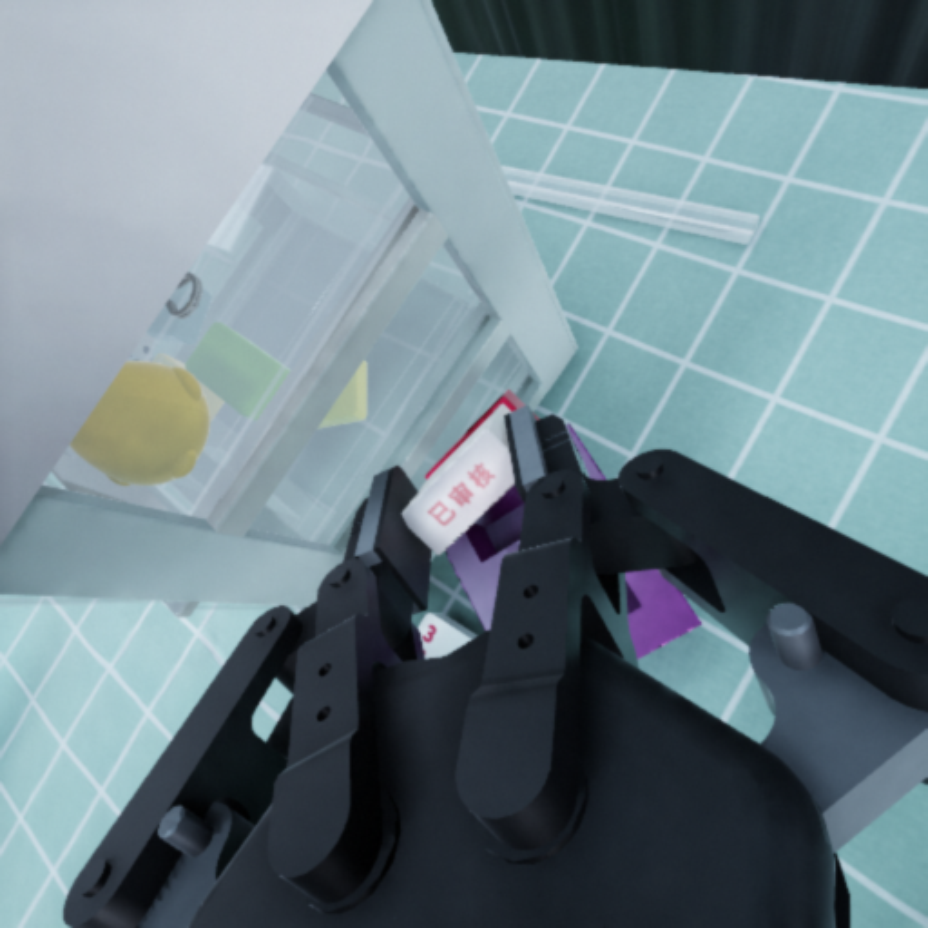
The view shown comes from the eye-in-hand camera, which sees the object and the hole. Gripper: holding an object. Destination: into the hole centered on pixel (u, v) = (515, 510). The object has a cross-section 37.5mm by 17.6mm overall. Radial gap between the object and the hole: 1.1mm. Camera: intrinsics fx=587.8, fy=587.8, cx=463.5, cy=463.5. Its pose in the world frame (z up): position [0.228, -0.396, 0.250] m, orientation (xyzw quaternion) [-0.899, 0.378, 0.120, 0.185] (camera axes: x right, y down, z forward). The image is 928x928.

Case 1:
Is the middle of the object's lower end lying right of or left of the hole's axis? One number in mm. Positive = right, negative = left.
-6.5
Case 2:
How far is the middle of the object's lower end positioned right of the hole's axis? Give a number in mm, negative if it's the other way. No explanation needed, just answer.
-6.5
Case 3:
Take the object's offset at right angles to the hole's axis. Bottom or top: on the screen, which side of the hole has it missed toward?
top
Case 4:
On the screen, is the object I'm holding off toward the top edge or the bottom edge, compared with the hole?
top
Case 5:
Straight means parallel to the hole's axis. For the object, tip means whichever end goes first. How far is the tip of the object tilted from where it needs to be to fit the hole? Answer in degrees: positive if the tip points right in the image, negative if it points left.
-10°
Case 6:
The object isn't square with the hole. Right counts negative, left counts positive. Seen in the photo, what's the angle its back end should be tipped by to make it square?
10°
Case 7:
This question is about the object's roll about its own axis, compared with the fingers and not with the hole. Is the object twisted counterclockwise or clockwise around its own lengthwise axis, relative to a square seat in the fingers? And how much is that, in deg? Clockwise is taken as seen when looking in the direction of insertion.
20 degrees counterclockwise
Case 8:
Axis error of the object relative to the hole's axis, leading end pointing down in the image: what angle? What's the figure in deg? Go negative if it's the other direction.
-28
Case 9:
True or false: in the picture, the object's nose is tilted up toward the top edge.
True
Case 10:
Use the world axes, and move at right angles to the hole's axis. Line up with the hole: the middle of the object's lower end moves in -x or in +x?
-x
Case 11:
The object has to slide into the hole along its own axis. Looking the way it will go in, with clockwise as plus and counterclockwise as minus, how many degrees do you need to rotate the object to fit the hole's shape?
+11°
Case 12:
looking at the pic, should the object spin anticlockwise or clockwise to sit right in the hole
clockwise
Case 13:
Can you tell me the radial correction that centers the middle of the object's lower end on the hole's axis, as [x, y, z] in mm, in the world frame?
[-10.8, -21.2, 0.0]
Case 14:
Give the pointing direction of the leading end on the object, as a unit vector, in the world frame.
[0.20, 0.46, -0.86]
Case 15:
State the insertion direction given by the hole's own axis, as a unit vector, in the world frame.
[0.00, 0.00, -1.00]
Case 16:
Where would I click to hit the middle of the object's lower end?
(489, 443)
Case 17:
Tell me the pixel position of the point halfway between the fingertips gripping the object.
(466, 478)
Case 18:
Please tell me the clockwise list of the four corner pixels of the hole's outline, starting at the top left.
(456, 516), (548, 457), (577, 503), (481, 563)
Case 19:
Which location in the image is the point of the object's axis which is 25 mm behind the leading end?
(480, 459)
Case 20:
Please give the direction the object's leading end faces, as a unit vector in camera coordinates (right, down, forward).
[0.15, -0.23, 0.96]
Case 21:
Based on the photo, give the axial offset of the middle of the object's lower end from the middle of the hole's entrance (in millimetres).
8.4
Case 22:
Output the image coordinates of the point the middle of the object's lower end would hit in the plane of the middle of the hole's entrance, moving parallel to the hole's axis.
(496, 449)
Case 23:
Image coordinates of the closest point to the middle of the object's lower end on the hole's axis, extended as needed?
(508, 505)
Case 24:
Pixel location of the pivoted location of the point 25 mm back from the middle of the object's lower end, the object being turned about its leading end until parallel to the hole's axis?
(464, 421)
